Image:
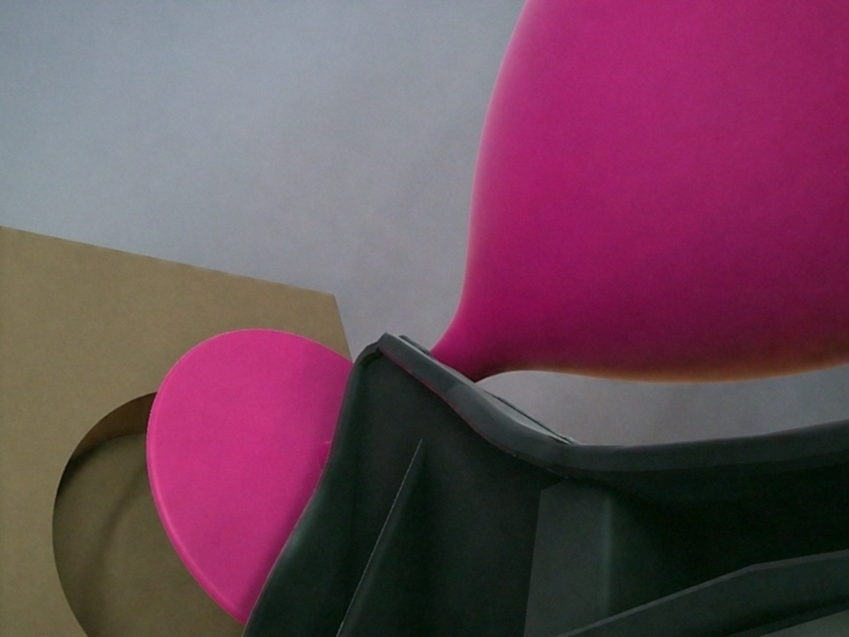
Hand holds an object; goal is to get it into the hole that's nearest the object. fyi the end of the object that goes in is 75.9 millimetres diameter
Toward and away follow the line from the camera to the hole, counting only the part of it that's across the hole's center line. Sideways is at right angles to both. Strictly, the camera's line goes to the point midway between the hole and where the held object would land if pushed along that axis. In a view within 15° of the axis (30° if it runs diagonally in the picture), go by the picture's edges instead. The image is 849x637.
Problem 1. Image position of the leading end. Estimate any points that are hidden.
(313, 479)
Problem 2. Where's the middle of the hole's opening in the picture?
(225, 531)
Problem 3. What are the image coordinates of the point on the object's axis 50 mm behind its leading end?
(467, 352)
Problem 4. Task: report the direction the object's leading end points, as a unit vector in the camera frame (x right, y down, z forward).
[-0.64, 0.57, 0.52]
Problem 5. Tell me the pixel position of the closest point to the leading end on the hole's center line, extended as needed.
(305, 462)
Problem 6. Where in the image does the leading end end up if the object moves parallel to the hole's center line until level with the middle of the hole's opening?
(231, 545)
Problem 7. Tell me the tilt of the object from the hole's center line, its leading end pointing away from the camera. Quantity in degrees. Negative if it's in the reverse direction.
-3
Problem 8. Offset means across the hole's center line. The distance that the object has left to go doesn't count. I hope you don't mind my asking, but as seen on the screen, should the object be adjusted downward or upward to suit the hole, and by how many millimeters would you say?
Upward, 3.7 mm
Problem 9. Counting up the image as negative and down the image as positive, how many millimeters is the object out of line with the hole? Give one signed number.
+3.7 mm
